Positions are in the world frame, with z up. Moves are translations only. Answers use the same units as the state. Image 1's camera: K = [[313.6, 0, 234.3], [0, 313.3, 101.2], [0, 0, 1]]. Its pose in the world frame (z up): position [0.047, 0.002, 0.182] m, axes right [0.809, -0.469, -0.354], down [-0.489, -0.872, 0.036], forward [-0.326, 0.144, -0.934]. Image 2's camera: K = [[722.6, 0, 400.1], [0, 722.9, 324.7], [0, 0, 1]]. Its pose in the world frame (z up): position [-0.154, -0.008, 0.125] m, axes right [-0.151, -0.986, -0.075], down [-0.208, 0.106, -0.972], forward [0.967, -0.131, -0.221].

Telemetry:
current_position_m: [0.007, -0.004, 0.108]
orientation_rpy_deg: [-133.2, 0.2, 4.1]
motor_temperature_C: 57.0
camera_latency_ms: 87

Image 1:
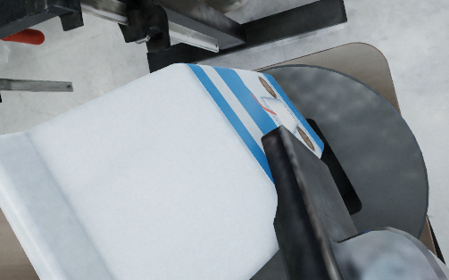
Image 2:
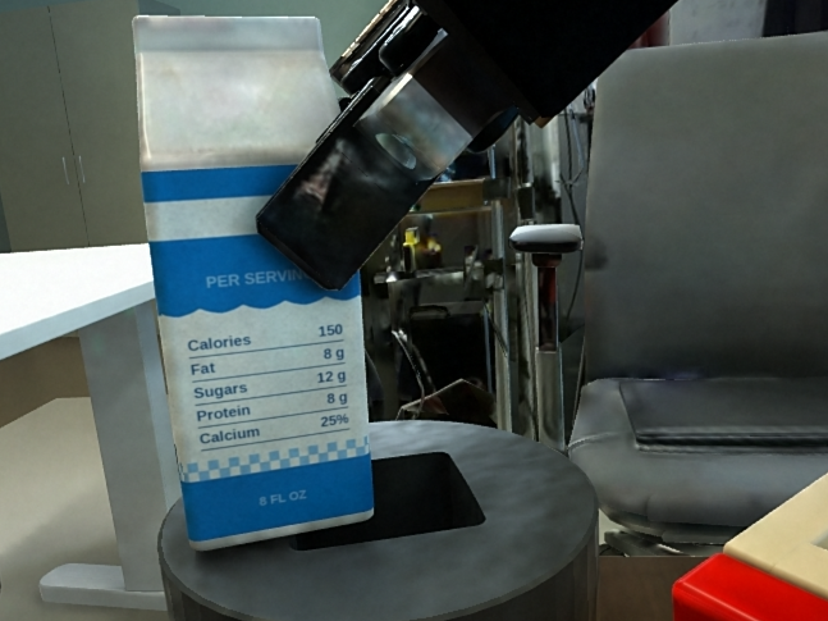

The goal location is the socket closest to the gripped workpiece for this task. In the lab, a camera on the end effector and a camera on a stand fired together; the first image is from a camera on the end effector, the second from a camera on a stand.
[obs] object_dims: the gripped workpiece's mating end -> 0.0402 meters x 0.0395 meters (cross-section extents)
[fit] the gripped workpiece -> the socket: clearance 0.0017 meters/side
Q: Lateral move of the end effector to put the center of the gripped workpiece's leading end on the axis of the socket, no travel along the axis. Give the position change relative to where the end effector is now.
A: [0.001, -0.024, 0.000]
